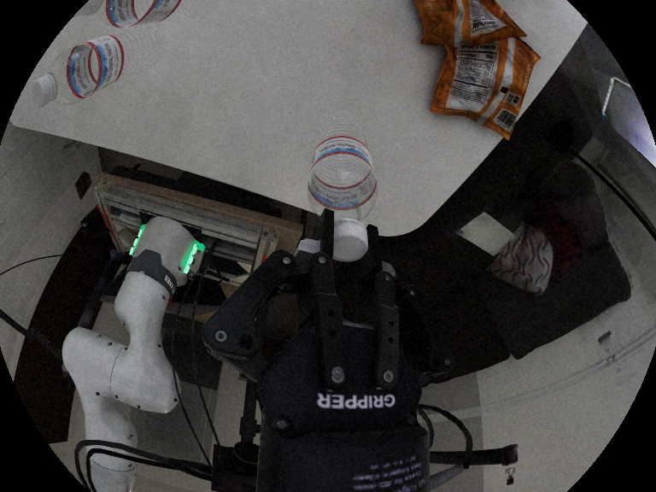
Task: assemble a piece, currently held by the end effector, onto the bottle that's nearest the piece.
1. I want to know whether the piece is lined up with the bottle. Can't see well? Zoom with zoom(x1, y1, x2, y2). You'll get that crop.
zoom(290, 170, 390, 270)
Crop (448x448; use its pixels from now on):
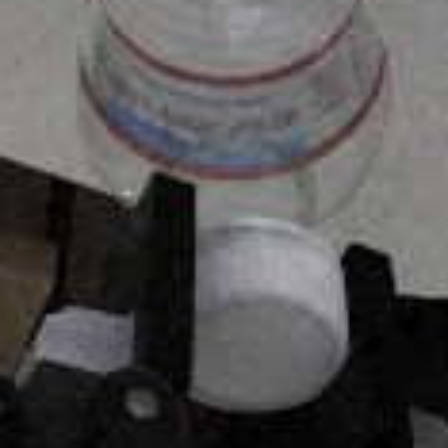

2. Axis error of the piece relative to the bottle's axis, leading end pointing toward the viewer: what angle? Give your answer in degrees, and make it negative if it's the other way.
-1

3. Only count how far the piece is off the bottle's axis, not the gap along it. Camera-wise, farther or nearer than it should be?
Nearer

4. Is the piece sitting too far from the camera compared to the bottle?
No

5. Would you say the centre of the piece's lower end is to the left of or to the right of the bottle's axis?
right

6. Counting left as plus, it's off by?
-2 mm
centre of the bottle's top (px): [233, 202]
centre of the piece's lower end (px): [249, 283]
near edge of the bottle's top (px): [231, 136]
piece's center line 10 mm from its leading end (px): [250, 332]
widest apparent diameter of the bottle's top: 168 px
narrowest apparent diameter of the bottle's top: 124 px
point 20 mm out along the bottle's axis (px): [234, 285]
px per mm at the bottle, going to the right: 5.7
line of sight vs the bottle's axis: 42°
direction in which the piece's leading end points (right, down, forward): [0.04, -0.75, 0.66]
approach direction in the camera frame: [0.03, -0.76, 0.65]
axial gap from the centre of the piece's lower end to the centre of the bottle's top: 26 mm
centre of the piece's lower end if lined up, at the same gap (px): [234, 314]
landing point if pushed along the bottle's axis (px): [246, 171]
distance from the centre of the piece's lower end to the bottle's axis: 8 mm
